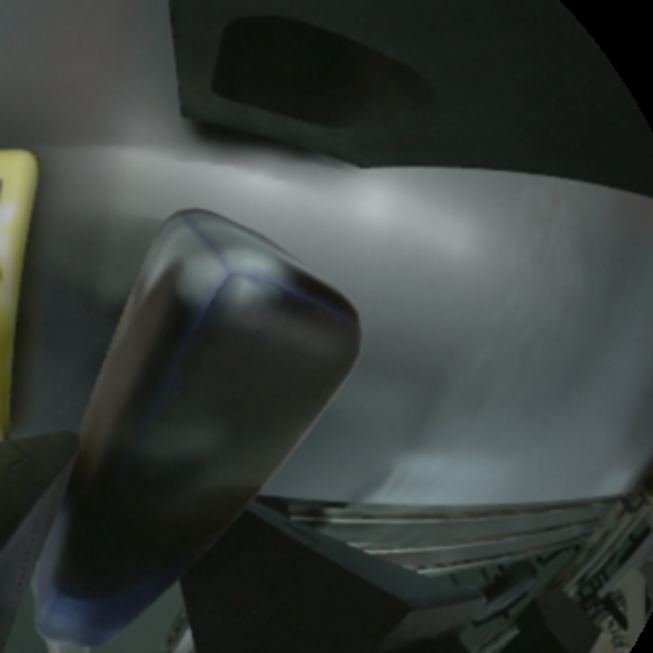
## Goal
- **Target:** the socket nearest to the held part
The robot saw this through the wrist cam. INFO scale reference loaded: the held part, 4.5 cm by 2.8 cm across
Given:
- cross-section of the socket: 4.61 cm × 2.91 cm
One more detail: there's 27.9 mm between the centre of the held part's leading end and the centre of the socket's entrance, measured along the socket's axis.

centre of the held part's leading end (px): x=264, y=241
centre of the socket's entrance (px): x=302, y=87
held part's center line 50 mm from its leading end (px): x=148, y=458
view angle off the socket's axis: 71°
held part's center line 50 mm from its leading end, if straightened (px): x=196, y=474
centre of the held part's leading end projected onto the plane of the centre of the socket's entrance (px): x=301, y=80
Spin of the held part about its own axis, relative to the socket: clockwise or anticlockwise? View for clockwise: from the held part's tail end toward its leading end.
clockwise
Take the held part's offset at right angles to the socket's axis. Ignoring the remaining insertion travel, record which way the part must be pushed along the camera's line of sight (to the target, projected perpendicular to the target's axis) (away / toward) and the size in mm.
Away, 3.5 mm
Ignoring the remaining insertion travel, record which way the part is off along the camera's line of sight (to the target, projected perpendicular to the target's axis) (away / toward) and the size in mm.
Toward, 3.5 mm
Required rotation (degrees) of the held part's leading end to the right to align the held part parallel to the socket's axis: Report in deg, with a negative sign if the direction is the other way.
-13
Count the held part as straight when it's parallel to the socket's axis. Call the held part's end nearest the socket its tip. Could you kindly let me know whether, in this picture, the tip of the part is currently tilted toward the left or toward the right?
The tip is tilted toward the right.
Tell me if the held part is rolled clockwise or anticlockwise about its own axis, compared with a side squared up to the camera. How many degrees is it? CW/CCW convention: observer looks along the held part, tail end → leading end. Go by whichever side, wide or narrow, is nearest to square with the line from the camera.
clockwise, 25°
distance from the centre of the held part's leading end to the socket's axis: 3.5 mm
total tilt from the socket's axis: 13°
